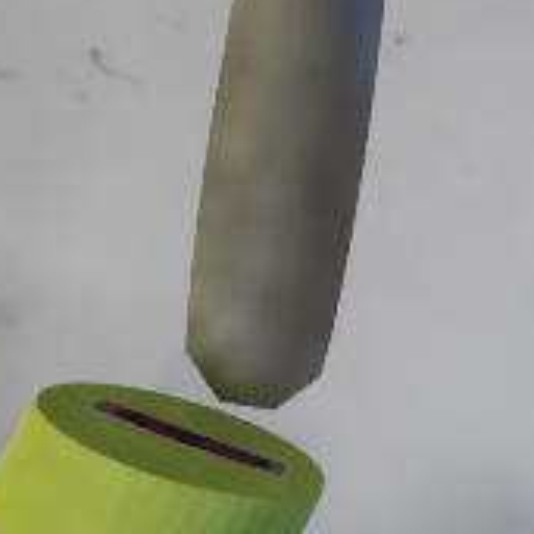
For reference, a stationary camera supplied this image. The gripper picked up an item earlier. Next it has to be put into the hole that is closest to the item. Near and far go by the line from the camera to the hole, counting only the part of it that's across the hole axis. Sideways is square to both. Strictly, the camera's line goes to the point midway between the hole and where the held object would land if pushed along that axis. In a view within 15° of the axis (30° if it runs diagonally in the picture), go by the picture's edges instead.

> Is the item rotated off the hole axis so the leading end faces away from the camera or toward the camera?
Away

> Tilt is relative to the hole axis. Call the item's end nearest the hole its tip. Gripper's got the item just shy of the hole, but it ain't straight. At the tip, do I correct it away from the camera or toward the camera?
Toward

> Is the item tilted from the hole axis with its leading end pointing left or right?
Right

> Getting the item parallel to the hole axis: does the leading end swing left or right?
Left
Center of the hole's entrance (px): (192, 439)
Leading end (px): (248, 404)
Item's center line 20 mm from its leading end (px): (271, 259)
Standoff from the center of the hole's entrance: 7 mm
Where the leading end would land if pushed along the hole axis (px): (226, 449)
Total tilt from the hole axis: 16.2 degrees
